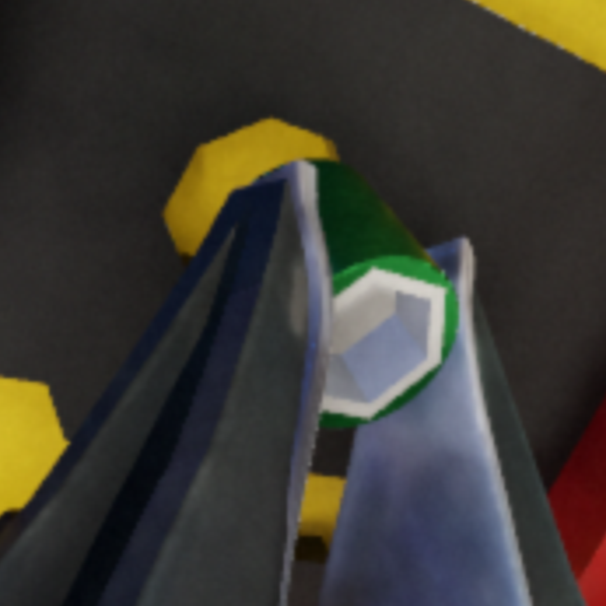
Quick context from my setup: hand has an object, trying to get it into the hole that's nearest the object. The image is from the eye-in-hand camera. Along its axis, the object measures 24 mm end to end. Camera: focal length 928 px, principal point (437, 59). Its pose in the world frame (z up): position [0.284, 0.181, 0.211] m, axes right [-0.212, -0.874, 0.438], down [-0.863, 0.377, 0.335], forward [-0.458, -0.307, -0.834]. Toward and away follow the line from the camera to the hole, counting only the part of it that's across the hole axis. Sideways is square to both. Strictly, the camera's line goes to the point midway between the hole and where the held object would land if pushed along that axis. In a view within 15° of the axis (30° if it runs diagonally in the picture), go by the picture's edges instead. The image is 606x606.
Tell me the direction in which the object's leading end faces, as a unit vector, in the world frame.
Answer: [0.03, 0.01, -1.00]
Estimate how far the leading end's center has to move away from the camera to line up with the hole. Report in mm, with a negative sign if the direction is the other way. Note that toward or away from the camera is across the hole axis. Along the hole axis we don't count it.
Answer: -1
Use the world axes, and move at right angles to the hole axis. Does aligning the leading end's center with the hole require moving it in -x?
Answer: No
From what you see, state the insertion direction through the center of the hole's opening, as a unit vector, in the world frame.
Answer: [0.00, 0.00, -1.00]
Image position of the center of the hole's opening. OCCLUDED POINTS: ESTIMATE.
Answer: (260, 206)
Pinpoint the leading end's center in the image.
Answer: (299, 233)
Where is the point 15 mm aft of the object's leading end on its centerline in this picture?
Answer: (341, 299)
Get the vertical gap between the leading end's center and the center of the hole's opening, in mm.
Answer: 8
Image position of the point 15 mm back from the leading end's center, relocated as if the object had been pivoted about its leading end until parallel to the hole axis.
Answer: (339, 296)
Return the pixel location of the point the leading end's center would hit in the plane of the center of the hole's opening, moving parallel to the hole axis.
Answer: (280, 204)
